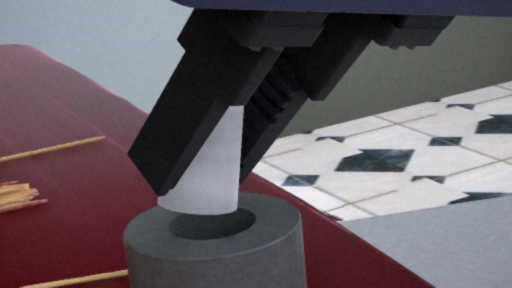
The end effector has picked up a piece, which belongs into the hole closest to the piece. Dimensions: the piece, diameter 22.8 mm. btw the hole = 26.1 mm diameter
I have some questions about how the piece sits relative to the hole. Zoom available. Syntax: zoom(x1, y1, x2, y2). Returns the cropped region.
zoom(120, 98, 310, 288)
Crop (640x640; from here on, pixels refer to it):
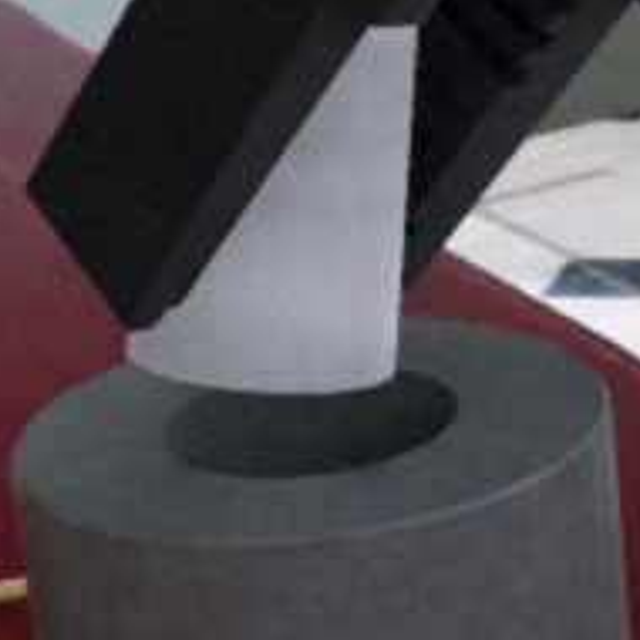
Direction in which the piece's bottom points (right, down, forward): [-0.09, 0.98, 0.17]
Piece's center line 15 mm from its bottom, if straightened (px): [241, 188]
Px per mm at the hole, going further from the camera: 4.2
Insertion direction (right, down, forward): [0.09, 0.95, 0.30]
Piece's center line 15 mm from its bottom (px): [274, 183]

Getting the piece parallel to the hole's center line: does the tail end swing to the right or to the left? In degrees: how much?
Left, 10.6°
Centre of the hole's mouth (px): [309, 419]

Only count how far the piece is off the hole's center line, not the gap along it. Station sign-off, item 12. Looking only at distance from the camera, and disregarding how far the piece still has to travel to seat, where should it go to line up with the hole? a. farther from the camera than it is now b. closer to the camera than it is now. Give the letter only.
a
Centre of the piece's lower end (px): [260, 360]
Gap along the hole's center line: 9.0 mm

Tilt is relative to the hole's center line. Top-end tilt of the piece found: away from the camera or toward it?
The top end is tilted 6.8° away from the camera.

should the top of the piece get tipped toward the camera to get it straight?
yes
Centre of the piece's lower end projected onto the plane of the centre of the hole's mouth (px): [271, 461]
